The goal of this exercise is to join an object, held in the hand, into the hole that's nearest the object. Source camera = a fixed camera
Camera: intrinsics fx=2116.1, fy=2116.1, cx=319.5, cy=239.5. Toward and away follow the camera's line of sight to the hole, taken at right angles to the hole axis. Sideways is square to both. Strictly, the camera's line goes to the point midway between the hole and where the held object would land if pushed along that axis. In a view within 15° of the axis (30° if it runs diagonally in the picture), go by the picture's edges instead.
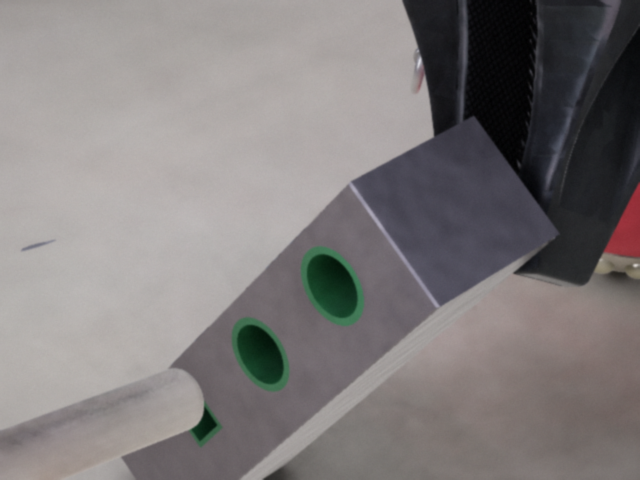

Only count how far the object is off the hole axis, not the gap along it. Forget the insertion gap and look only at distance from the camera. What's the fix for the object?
Move it away from the camera.
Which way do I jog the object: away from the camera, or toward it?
away
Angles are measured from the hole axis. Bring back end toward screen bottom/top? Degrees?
Toward screen bottom, 8°
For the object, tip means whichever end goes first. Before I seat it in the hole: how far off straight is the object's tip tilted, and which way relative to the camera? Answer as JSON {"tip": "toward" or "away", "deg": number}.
{"tip": "away", "deg": 5}
